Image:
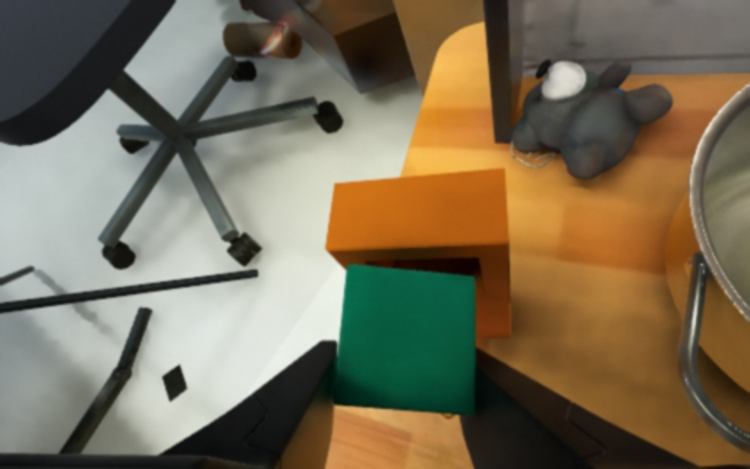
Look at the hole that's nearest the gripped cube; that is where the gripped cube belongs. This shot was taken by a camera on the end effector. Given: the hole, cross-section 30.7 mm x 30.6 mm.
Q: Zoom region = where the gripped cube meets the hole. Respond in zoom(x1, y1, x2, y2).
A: zoom(170, 90, 520, 440)
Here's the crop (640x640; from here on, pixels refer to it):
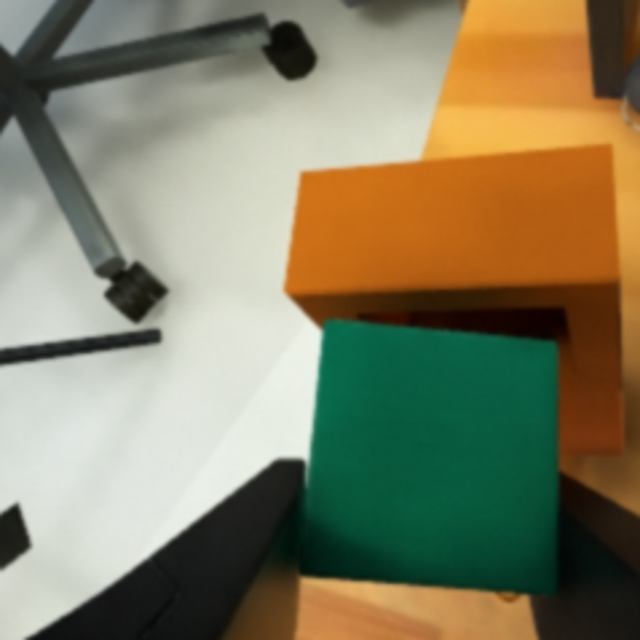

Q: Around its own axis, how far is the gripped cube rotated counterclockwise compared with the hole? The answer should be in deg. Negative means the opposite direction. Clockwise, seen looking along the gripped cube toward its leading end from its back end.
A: -22.2

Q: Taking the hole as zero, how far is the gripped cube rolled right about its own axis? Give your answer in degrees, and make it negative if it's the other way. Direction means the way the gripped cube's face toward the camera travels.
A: 22.2

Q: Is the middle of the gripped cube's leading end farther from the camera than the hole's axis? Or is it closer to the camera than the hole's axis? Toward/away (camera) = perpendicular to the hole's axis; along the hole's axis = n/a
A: closer

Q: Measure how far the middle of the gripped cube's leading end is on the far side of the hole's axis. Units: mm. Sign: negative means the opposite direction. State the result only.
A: -15.9

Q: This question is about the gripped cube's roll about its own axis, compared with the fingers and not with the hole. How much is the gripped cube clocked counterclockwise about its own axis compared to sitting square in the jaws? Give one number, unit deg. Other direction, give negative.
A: -2.4

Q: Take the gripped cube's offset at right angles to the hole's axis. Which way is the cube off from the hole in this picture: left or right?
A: left

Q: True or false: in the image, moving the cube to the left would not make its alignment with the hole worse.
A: False

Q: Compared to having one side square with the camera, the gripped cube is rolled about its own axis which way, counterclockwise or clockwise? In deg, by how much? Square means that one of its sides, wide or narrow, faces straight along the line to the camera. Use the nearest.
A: 8.0 degrees clockwise

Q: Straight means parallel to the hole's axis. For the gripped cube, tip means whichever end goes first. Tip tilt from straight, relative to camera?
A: 5.4° toward the camera.

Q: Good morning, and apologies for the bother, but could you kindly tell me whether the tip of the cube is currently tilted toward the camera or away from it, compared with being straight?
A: Toward
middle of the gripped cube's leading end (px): (425, 354)
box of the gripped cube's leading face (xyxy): [318, 317, 559, 383]
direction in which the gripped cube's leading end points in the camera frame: [0.08, -0.94, 0.33]
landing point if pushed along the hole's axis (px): (427, 306)
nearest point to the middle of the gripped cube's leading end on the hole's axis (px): (472, 389)
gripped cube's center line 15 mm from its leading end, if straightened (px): (418, 463)
